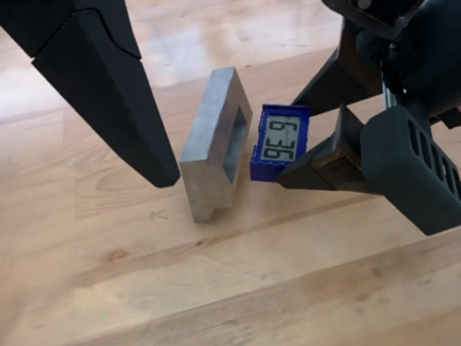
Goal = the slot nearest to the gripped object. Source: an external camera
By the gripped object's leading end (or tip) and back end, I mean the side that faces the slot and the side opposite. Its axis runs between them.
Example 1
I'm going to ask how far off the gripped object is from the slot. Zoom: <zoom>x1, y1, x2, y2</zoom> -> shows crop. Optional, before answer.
<zoom>200, 90, 330, 220</zoom>
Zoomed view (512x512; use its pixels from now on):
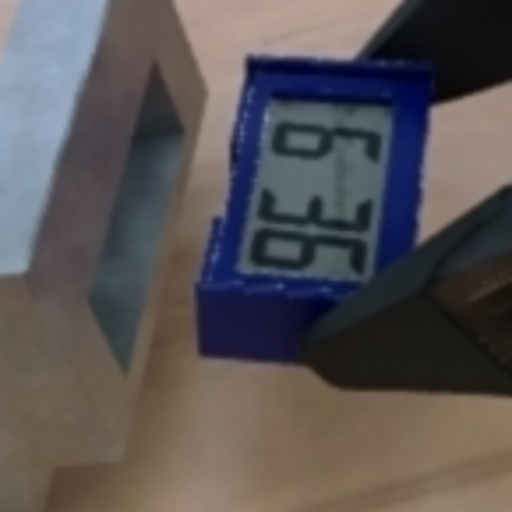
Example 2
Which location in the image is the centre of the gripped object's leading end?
(222, 198)
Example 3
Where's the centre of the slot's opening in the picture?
(140, 210)
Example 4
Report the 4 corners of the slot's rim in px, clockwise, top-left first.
(154, 55), (186, 133), (126, 380), (86, 302)
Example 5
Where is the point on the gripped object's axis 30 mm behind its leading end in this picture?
(394, 210)
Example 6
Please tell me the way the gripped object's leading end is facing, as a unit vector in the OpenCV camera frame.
[-0.98, -0.08, 0.18]
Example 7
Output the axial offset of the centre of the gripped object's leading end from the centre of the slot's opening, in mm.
16.0 mm
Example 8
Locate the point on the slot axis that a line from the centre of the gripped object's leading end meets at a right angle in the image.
(225, 199)
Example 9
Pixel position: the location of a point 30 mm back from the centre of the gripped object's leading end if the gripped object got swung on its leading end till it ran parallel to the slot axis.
(390, 176)
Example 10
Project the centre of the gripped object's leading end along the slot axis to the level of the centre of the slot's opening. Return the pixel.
(137, 209)
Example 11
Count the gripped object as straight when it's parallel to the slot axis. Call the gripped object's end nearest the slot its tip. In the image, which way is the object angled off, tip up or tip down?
Tip up
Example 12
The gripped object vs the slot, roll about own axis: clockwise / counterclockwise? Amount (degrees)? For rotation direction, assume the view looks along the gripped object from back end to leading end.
Clockwise, 1.0°
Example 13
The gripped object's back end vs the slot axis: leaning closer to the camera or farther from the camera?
Farther
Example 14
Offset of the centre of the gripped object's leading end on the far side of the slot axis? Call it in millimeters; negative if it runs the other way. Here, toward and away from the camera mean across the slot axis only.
-1.8
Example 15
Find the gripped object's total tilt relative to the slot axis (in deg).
15.2°
